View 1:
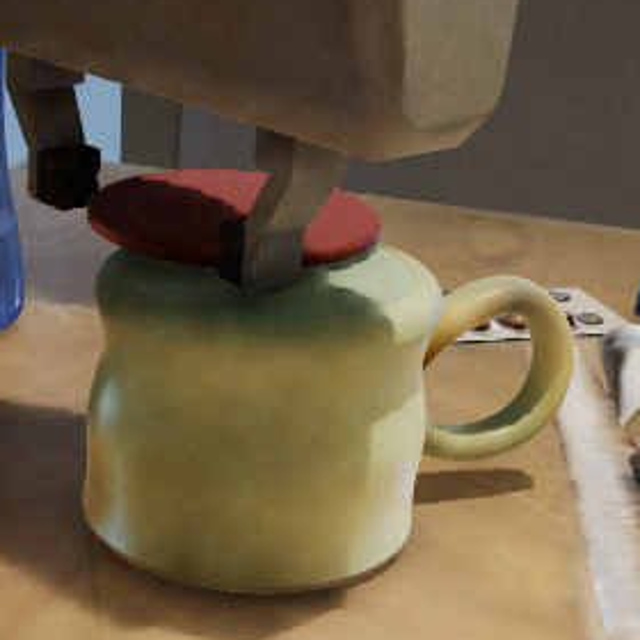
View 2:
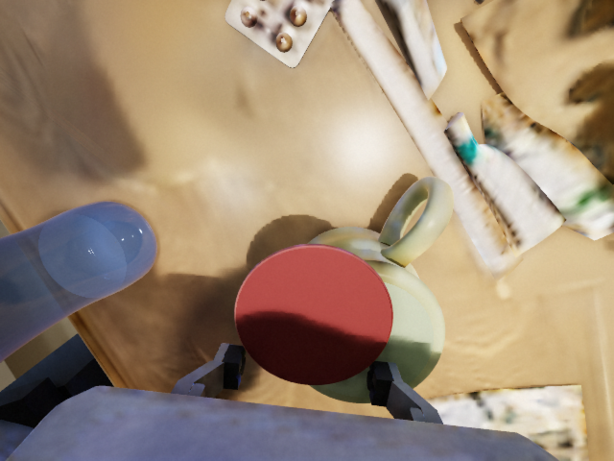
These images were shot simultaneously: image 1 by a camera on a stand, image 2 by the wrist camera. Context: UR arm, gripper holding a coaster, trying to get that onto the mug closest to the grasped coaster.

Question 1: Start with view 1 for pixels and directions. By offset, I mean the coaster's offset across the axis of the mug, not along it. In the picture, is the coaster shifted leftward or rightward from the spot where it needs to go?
It's shifted leftward.
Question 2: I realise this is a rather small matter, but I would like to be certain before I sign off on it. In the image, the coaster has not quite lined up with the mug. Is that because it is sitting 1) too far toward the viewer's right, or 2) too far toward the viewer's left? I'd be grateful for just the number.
2
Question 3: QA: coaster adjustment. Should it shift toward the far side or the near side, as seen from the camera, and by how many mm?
Near side, 33.3 mm
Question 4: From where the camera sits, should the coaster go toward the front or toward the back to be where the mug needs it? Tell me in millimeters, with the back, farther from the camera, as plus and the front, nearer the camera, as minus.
-33.3 mm
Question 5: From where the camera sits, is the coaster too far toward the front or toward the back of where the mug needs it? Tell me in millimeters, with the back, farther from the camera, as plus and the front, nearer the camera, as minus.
+33.3 mm
